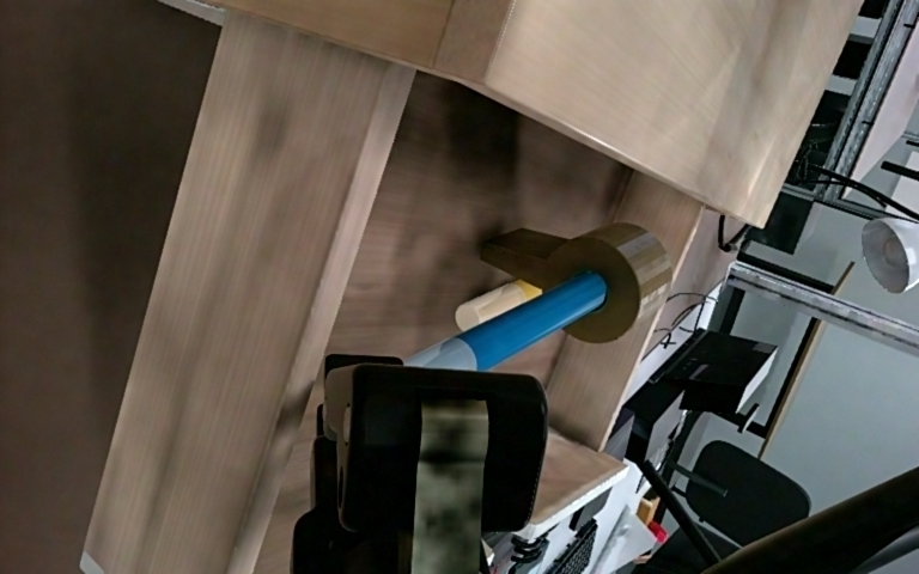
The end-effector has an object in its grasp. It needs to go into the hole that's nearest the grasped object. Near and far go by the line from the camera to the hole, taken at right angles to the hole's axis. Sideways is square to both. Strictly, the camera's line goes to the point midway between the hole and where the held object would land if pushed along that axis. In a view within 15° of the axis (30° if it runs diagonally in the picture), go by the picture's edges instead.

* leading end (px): x=593, y=287
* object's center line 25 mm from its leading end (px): x=562, y=303
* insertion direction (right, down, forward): [0.59, -0.25, 0.77]
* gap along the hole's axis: 2.8 mm
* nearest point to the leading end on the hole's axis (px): x=585, y=293
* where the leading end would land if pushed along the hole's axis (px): x=596, y=286
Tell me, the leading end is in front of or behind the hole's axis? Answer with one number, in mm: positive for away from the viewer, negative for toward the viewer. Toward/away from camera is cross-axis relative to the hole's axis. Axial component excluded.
-4.7
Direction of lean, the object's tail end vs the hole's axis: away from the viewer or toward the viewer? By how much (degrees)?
away, 1°
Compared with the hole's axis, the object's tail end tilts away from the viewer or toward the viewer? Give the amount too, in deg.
away, 1°
